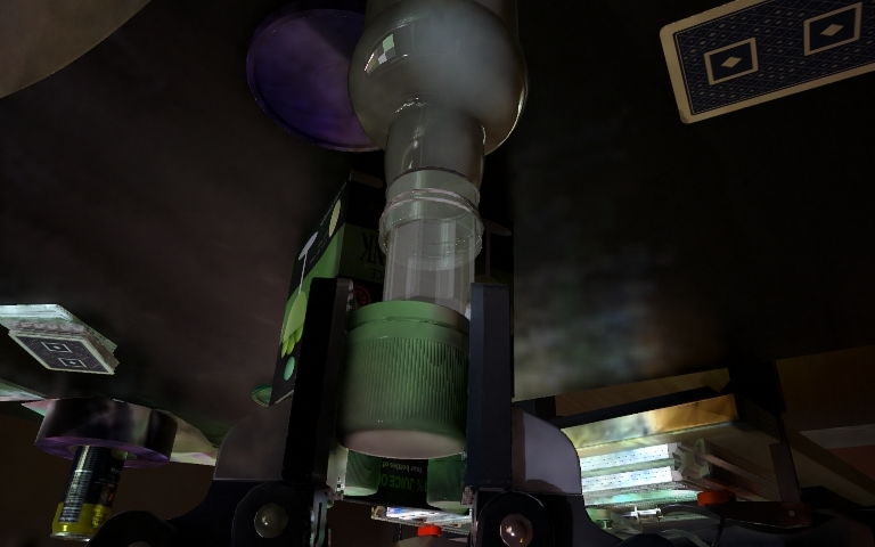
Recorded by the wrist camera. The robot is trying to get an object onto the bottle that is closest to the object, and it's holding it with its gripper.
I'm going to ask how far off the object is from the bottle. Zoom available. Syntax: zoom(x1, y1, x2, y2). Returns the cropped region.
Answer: zoom(230, 140, 560, 470)
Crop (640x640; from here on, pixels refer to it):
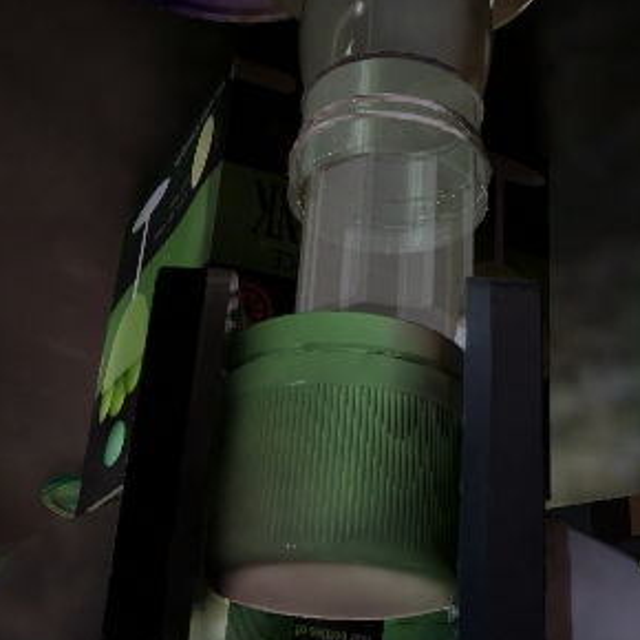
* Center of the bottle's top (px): (380,338)
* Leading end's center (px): (348,364)
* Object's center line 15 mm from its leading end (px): (339,509)
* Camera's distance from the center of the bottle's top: 13.5 cm
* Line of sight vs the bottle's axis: 64.2°
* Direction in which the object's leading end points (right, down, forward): [0.04, -0.88, 0.48]
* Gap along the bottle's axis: 8 mm
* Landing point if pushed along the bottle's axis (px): (353,292)
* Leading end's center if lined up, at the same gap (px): (377,407)
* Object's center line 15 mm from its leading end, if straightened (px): (339,509)
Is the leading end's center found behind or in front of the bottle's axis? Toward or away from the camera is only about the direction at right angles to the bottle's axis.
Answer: In front
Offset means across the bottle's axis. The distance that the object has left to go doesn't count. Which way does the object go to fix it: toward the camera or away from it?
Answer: Away from the camera, 11 mm.
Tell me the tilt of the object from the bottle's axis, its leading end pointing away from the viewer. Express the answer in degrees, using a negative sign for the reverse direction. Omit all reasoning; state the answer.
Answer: -0.8
